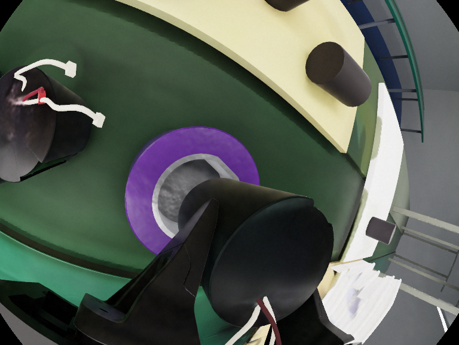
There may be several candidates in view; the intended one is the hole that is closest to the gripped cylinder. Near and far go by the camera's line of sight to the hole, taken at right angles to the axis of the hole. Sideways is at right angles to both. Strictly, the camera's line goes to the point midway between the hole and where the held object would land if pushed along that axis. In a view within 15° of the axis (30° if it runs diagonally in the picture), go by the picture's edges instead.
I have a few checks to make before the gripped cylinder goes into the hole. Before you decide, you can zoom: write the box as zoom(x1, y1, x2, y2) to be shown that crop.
zoom(110, 75, 380, 345)
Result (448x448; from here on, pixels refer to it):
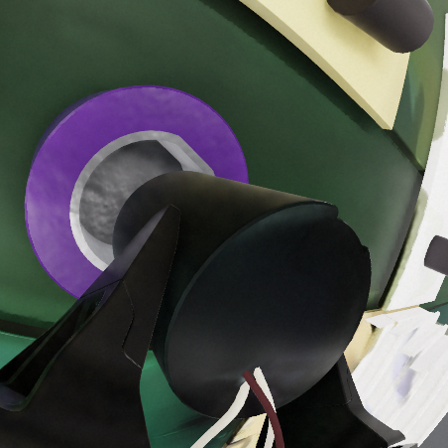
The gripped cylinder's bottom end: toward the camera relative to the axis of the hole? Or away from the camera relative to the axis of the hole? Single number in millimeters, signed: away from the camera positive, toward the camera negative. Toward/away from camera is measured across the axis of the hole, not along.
+20.3
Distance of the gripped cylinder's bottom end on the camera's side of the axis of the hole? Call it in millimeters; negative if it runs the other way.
-20.3
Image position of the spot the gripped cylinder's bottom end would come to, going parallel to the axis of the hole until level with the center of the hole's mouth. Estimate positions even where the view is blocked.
(172, 231)
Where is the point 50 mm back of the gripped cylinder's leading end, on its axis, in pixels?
(218, 270)
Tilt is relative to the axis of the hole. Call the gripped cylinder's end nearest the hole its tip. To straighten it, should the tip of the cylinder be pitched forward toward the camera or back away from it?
The tip should be pitched forward toward the camera.
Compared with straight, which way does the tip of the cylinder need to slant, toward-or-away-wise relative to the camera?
Toward the camera
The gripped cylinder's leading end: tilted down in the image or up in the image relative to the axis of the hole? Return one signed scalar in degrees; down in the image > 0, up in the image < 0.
+1
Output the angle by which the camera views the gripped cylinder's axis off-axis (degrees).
25 degrees
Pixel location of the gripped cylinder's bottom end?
(179, 238)
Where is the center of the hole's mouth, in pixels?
(149, 210)
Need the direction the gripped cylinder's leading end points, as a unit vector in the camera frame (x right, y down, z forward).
[-0.38, -0.05, 0.92]
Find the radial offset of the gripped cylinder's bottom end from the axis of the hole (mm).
20.3 mm
